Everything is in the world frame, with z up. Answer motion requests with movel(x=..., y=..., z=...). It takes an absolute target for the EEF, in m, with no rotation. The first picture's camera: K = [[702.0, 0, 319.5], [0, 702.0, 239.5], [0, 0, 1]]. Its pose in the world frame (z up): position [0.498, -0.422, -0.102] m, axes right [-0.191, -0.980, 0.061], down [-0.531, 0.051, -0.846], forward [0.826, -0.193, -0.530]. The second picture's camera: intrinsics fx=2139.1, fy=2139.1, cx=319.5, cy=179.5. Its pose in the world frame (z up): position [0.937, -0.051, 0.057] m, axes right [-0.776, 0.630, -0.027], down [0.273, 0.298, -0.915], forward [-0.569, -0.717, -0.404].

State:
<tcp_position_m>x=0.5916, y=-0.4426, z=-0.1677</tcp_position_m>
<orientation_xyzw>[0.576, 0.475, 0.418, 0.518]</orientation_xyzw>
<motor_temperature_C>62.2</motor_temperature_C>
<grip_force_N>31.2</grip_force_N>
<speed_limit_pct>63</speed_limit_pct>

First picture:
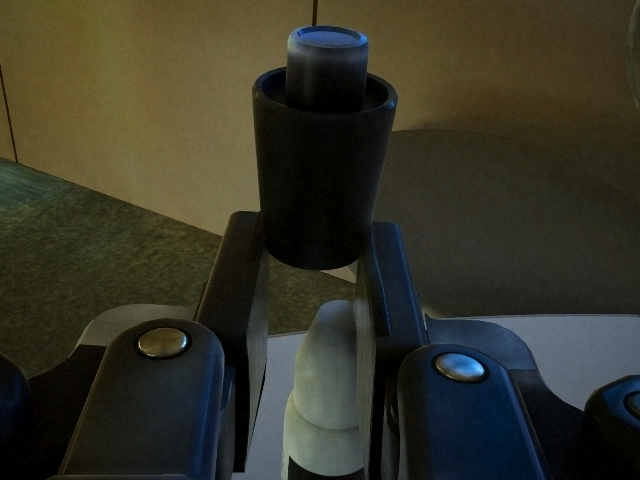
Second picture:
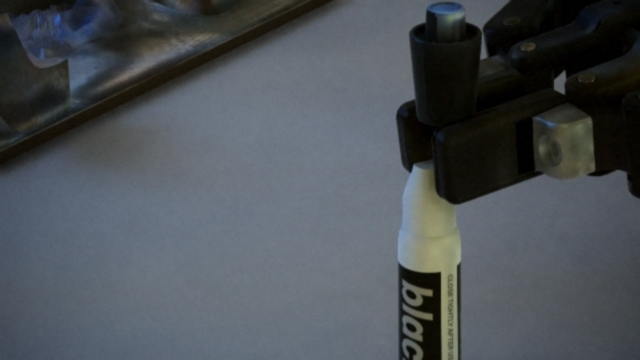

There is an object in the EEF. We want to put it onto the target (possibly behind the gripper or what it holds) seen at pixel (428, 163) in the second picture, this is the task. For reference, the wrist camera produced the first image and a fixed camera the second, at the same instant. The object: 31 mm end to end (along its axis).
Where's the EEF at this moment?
x=0.5916, y=-0.4426, z=-0.1677

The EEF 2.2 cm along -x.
movel(x=0.5696, y=-0.4426, z=-0.1677)
